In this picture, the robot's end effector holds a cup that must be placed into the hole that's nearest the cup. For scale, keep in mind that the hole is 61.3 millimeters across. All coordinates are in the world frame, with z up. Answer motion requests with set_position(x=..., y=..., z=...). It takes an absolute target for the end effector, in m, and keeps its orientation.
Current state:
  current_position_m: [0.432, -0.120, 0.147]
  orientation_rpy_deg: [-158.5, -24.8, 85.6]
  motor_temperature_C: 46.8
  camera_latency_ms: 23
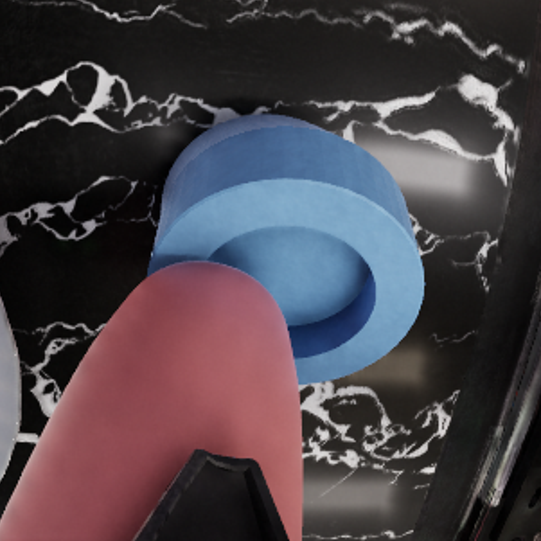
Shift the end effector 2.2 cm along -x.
set_position(x=0.410, y=-0.120, z=0.147)
